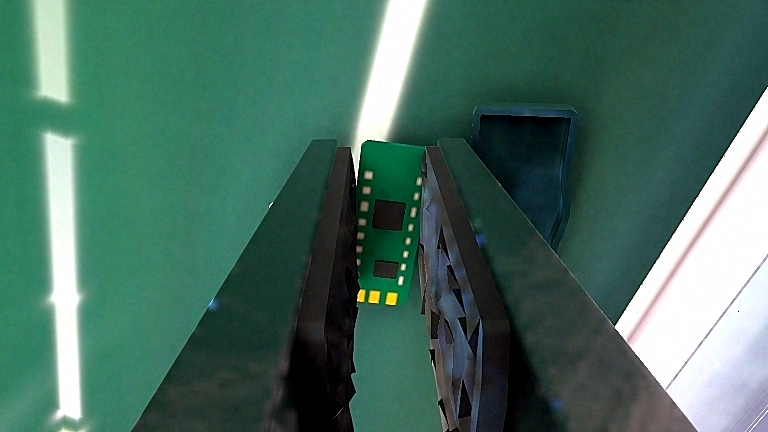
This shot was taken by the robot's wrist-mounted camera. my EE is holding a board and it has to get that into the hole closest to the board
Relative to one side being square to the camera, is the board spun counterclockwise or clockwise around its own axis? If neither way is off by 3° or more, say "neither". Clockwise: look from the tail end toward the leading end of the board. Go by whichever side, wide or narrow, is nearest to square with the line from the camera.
Clockwise
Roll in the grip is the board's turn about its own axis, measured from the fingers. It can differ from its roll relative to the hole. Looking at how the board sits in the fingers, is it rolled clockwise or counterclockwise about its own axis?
Clockwise
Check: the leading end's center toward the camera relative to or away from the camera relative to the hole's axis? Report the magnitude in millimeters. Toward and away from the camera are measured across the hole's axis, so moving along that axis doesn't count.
Away, 4 mm
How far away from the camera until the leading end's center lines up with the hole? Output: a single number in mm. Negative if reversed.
-4
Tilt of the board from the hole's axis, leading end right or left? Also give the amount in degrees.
Left, 12°
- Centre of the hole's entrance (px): x=514, y=210
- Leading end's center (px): x=385, y=227
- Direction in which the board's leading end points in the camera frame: [-0.02, -0.46, 0.89]
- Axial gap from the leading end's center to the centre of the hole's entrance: 5 mm
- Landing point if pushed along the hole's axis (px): x=390, y=215
